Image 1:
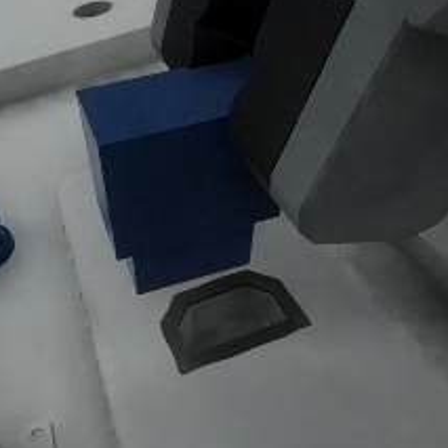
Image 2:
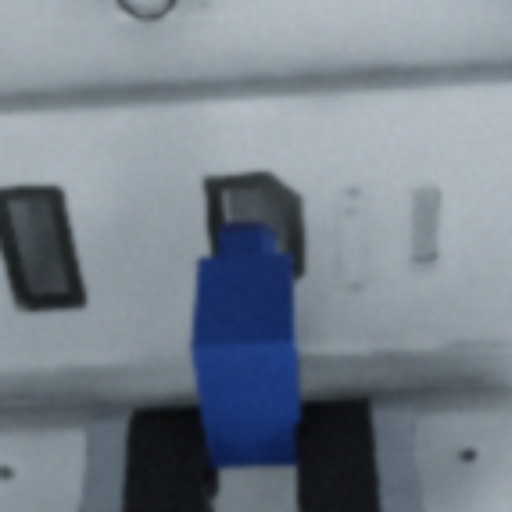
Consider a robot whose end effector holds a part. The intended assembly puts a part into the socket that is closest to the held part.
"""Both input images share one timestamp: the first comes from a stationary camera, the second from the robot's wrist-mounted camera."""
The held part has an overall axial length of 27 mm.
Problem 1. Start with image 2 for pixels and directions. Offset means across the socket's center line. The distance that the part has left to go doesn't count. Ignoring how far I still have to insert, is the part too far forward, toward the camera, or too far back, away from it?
It's too far forward.
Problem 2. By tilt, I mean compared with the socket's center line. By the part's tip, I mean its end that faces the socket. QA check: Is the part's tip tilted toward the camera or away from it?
The tip is tilted 6° toward the camera.
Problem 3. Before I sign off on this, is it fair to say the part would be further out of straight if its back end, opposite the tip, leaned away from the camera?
Yes
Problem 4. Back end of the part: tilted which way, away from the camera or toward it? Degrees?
Away from the camera, 6°
